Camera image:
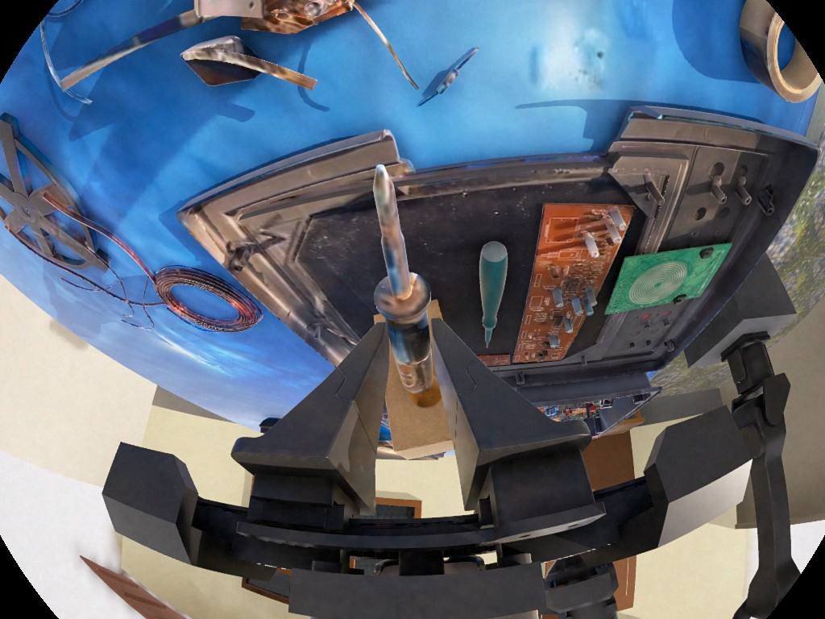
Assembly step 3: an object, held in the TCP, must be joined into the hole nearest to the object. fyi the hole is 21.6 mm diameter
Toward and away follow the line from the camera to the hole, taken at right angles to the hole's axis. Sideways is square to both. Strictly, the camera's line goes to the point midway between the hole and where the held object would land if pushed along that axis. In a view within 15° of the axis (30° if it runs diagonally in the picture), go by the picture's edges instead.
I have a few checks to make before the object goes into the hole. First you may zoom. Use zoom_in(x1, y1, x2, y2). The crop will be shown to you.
zoom_in(360, 320, 470, 430)
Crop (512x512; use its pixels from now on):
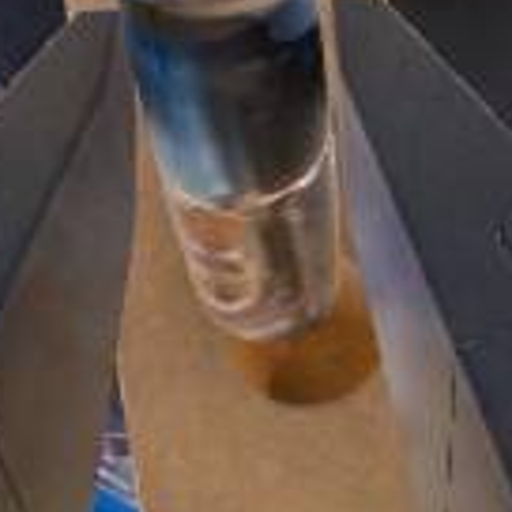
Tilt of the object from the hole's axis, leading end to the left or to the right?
Left
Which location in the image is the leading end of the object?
[268, 279]
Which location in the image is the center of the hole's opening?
[307, 327]
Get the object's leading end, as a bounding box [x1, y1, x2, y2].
[197, 215, 340, 346]
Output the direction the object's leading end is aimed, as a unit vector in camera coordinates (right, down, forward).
[0.08, 0.56, 0.83]
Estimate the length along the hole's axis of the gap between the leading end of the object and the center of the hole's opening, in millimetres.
19 mm
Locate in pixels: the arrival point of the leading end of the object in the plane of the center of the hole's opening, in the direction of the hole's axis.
[293, 329]
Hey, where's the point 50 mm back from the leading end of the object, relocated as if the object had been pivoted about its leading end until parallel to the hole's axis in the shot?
[175, 90]
